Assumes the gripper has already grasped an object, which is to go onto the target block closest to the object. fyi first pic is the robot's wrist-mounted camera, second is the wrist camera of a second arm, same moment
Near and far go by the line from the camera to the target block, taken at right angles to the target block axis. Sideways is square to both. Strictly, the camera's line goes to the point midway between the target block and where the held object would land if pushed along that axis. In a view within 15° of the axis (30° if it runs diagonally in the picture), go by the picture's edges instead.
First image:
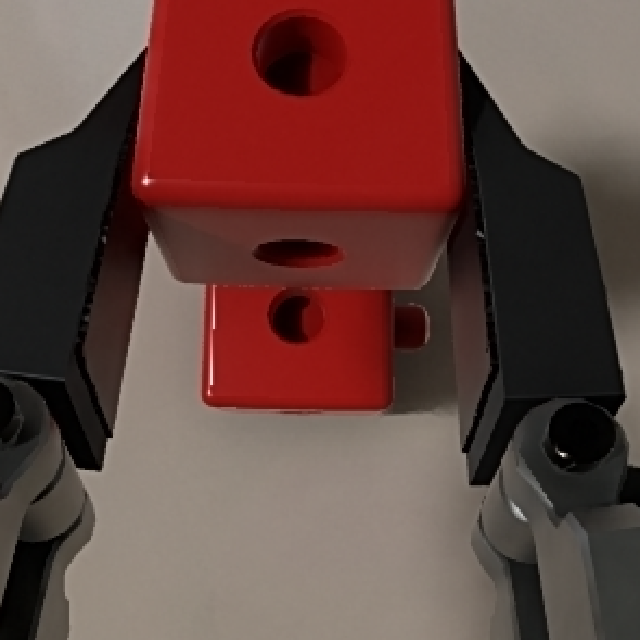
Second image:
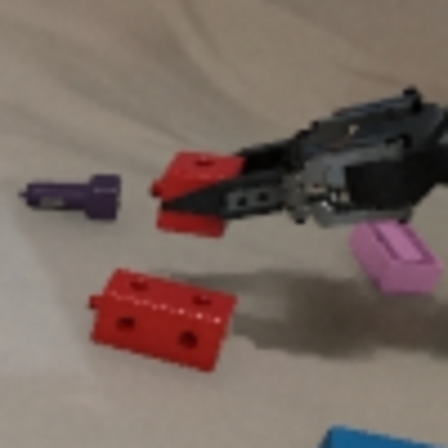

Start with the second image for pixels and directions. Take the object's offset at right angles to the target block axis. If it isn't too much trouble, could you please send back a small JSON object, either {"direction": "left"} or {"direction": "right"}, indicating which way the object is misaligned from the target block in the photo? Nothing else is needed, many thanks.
{"direction": "right"}

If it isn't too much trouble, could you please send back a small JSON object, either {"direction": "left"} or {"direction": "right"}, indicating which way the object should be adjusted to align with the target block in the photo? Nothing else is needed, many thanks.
{"direction": "left"}

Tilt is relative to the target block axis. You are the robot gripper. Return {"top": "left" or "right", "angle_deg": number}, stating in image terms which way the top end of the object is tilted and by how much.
{"top": "left", "angle_deg": 6}

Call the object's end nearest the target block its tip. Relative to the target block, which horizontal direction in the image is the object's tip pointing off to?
Right

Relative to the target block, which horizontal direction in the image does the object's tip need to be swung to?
Left
